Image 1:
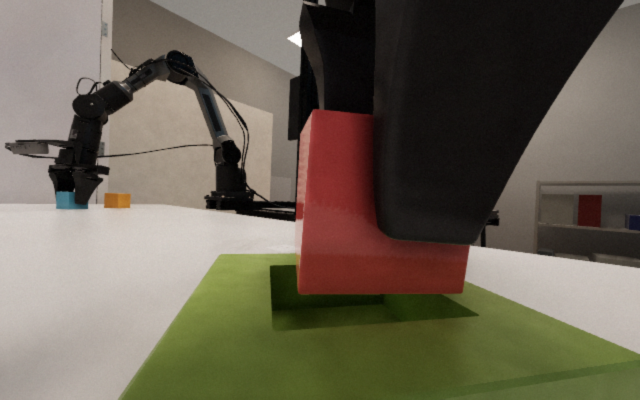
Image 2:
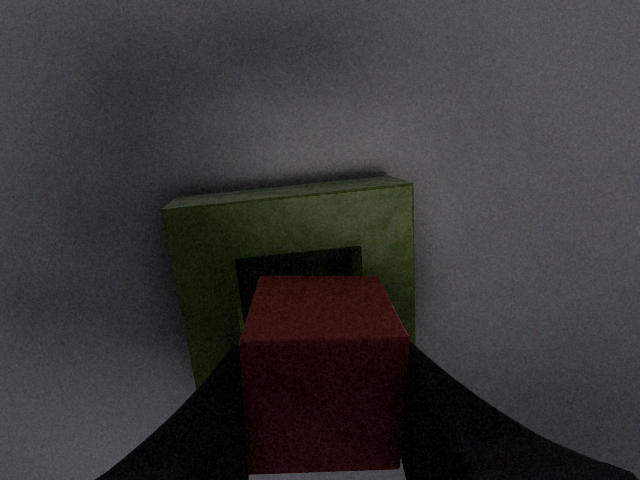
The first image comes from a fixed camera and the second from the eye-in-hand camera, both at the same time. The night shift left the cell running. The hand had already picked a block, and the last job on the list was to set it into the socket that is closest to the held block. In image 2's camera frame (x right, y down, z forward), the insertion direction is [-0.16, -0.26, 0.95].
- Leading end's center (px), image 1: (360, 262)
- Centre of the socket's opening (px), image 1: (349, 284)
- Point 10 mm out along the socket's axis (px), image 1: (350, 250)
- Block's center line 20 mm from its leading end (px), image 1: (365, 198)
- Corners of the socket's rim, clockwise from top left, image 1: (267, 265), (384, 263), (481, 315), (273, 332)
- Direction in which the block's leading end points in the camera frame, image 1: [-0.07, 0.99, 0.13]
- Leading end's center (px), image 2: (319, 328)
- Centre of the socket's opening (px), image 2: (302, 311)
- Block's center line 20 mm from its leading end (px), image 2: (321, 362)
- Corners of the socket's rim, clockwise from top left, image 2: (229, 259), (361, 243), (367, 357), (247, 377)
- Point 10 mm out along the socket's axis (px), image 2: (306, 324)
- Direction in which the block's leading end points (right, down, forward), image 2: [-0.04, -0.27, 0.96]
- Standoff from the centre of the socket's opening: 5 mm
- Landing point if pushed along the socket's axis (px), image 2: (317, 322)
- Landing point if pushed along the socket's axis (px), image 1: (359, 279)
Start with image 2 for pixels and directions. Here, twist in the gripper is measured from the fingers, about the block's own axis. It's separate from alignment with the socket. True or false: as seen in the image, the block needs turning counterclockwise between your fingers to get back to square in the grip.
True
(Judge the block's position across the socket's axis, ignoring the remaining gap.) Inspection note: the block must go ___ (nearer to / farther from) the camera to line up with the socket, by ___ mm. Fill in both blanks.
Nearer to, 6 mm
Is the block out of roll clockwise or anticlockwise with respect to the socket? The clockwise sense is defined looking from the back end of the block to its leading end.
Clockwise
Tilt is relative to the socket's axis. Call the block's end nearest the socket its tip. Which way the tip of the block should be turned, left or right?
It should be turned to the left.
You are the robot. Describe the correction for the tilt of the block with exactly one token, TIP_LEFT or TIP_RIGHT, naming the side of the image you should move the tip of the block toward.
TIP_LEFT
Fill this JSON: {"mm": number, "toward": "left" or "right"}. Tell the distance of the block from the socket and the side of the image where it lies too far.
{"mm": 4, "toward": "right"}
